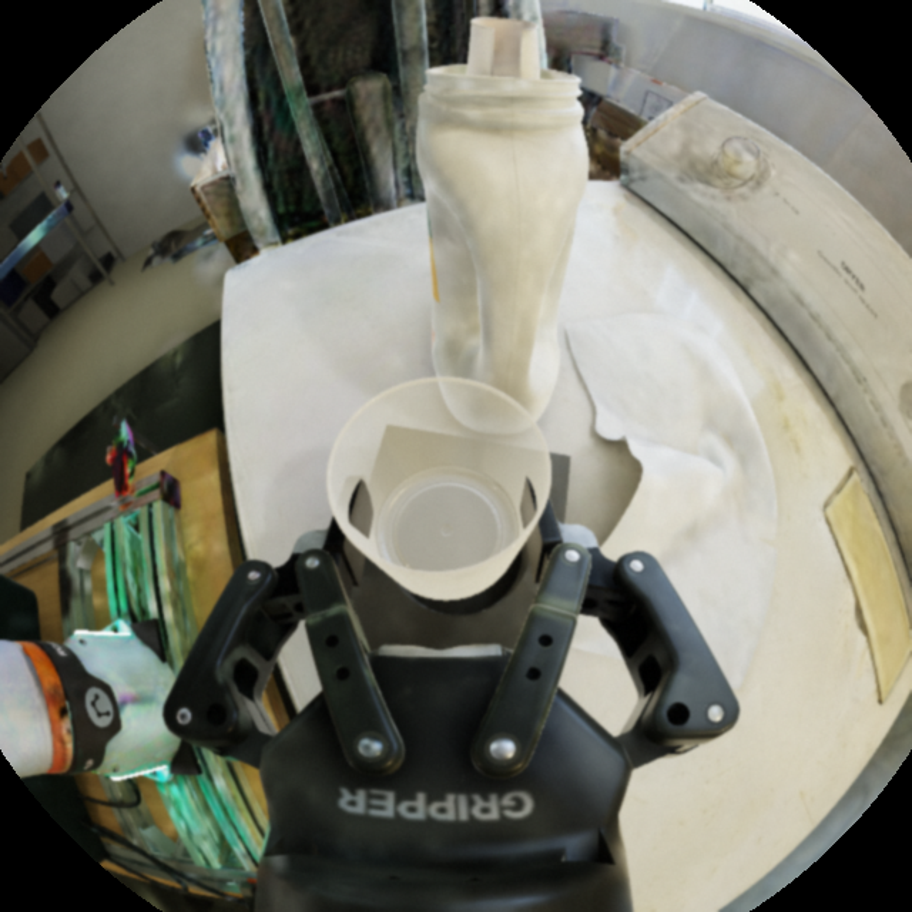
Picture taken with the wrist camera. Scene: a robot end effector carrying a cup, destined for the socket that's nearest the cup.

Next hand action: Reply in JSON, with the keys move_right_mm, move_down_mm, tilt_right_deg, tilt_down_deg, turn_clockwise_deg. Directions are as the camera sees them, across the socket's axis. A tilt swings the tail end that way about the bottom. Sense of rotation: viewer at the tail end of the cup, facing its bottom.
{"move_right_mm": 4.3, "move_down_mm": 3.0, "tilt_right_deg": 0, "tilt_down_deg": 6, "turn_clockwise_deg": 0}
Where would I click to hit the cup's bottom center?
x=447, y=531
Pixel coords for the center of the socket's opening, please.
x=457, y=541
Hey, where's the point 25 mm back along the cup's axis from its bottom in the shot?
x=443, y=509
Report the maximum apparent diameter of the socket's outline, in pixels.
147
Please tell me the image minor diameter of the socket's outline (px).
143
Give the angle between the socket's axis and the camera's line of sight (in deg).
11
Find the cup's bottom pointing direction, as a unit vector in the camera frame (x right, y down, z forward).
[0.03, 0.51, 0.86]
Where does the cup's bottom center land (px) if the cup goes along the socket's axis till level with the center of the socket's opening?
x=447, y=534
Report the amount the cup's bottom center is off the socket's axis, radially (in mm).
5
